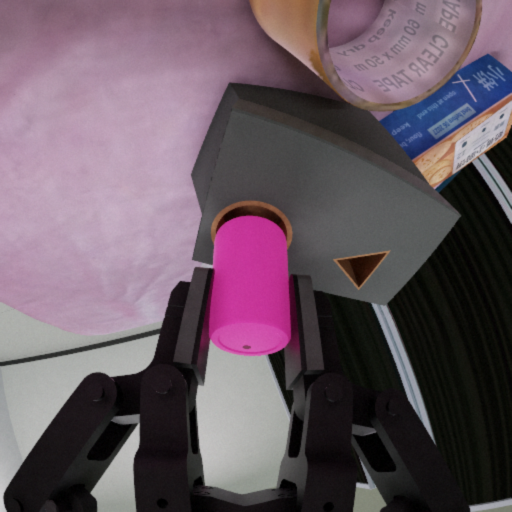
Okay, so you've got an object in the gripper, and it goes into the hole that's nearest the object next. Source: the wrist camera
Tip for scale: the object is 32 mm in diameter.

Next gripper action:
Swing the object's tail end 5° towards the camera, pivoting on its leading end. Then push it straight in.
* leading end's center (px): (250, 244)
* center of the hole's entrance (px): (251, 236)
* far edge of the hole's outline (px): (250, 262)
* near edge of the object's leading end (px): (252, 215)
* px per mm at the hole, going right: 2.2
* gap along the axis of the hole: 6 mm
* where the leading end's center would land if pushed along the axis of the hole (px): (251, 236)
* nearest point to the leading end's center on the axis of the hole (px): (251, 244)
